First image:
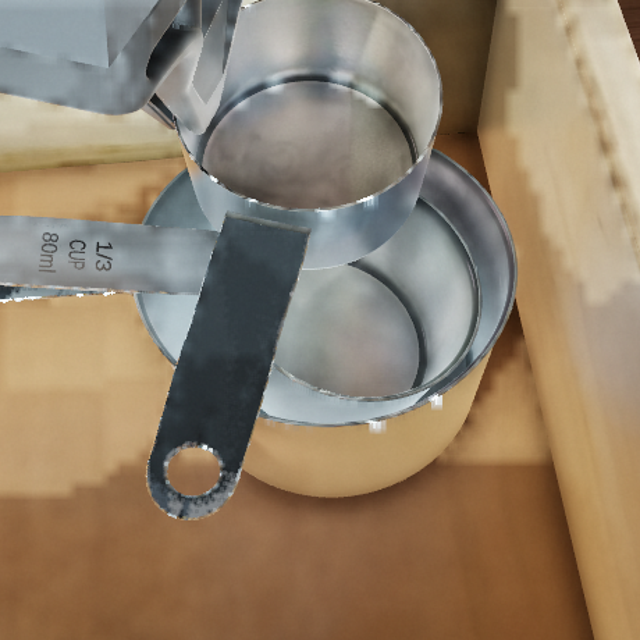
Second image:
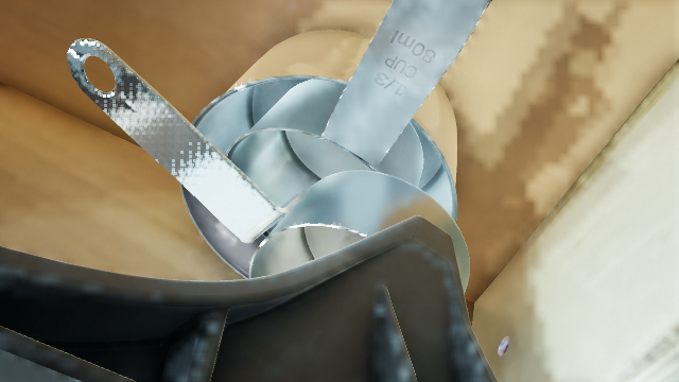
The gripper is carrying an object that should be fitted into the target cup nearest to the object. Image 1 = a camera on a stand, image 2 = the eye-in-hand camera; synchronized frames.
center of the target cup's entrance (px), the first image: (321, 259)
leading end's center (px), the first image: (307, 173)
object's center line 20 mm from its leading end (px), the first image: (310, 122)
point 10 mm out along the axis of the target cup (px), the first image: (321, 232)
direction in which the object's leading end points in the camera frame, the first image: [0.05, 0.41, 0.91]
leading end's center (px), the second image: (380, 244)
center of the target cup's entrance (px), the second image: (315, 206)
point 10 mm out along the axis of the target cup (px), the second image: (305, 227)
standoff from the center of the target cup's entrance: 5 mm
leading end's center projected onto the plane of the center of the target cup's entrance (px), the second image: (383, 234)
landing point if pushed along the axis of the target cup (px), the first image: (307, 185)
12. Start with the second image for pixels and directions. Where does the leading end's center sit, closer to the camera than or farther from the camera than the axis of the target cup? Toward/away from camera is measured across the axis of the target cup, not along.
farther
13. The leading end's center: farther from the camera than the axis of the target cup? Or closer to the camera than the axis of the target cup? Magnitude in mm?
1 mm farther
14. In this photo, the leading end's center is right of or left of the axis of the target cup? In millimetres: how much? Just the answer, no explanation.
22 mm right
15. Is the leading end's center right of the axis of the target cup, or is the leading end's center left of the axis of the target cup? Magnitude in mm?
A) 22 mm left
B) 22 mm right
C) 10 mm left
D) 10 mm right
B
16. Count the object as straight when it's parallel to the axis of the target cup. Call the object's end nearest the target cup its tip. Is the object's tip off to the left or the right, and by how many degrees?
The right, 8°
